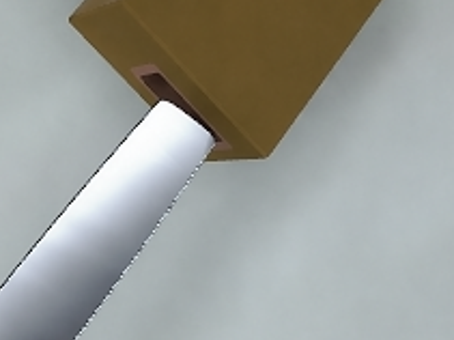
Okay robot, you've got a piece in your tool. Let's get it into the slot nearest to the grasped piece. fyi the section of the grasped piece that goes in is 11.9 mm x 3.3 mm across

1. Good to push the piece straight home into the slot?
Not yet. Turn the piece 23° clockwise, as seen from its back end. Shift the piece 0.19 cm left and 1.02 cm away from the camera. Then guide it straight in.
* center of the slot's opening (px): (180, 108)
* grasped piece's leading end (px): (187, 121)
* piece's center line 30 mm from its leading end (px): (59, 288)
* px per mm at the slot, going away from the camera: 2.6
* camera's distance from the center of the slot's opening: 16.0 cm
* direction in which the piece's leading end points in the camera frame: [0.56, -0.74, 0.37]
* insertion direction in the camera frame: [0.56, -0.75, 0.36]
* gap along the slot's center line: 0.52 cm
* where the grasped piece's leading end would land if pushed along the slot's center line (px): (208, 94)
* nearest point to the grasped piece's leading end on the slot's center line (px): (161, 134)
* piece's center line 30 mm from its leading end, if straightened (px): (58, 288)
